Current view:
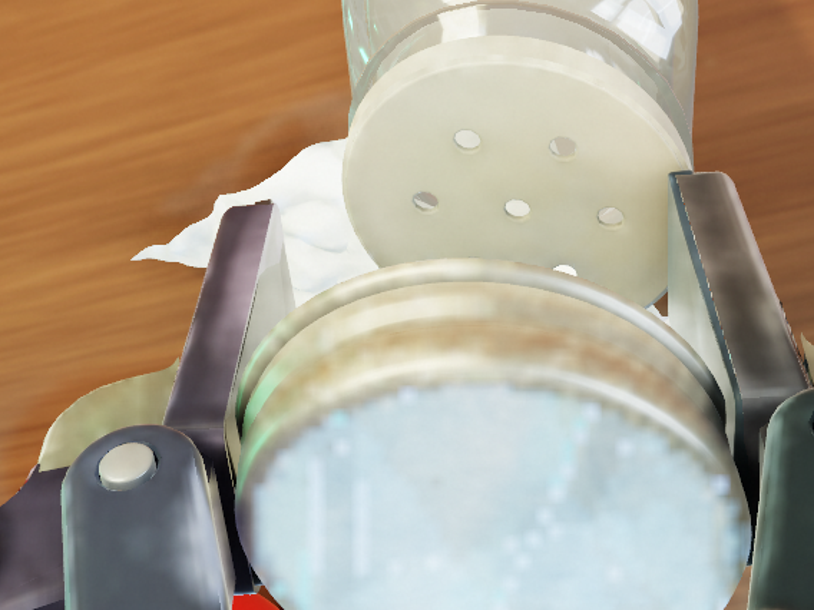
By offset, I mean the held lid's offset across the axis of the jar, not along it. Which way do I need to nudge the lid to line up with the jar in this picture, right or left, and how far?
Right, 2 mm
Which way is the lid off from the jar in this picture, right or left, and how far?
Left, 2 mm
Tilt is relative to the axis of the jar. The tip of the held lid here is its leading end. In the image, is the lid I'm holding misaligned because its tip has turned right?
No
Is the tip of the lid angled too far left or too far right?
Too far left
